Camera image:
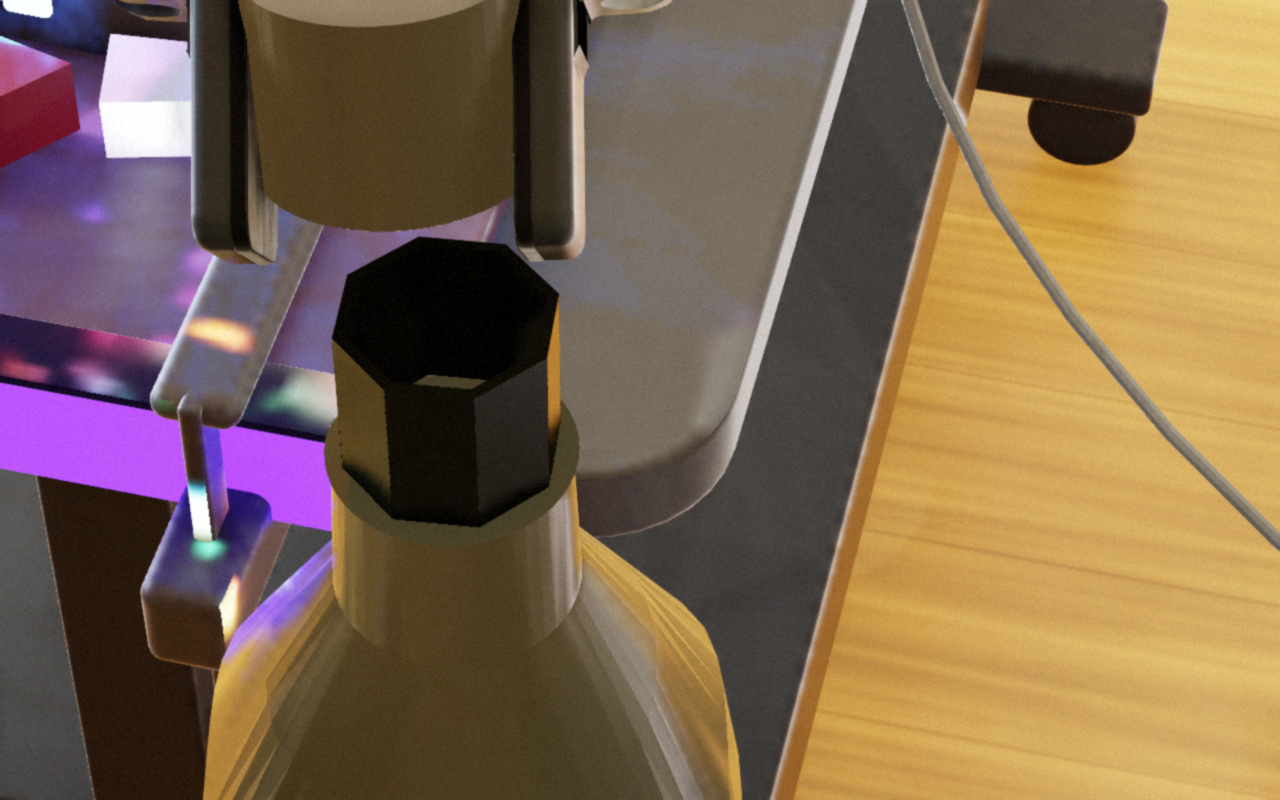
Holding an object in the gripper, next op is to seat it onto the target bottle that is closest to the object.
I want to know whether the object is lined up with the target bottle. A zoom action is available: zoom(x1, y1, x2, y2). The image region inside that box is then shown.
zoom(0, 0, 620, 620)
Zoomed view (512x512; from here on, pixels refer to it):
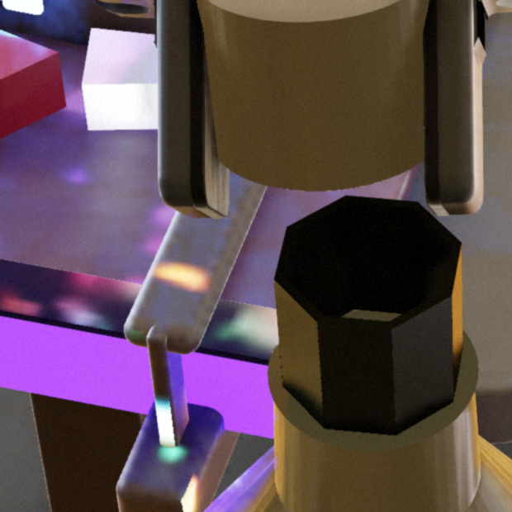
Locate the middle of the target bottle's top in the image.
(368, 261)
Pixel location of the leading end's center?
(328, 134)
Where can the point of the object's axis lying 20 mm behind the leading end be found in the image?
(317, 3)
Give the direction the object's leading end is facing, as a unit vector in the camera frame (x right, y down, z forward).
[0.04, 0.83, 0.55]
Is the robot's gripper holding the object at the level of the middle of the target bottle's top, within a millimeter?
No
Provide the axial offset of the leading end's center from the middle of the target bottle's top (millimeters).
15.7 mm
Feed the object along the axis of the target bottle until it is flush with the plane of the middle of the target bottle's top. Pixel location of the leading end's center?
(333, 215)
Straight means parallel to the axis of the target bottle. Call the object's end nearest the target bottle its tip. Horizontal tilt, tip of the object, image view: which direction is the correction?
Left
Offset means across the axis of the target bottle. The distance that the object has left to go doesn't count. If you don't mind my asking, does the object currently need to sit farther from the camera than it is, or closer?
closer
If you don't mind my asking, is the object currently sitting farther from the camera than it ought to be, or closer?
farther
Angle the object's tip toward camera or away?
away
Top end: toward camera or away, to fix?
toward
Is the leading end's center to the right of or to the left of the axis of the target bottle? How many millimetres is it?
Left, 4.6 mm
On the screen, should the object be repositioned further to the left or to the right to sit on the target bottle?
It should be repositioned further to the right.
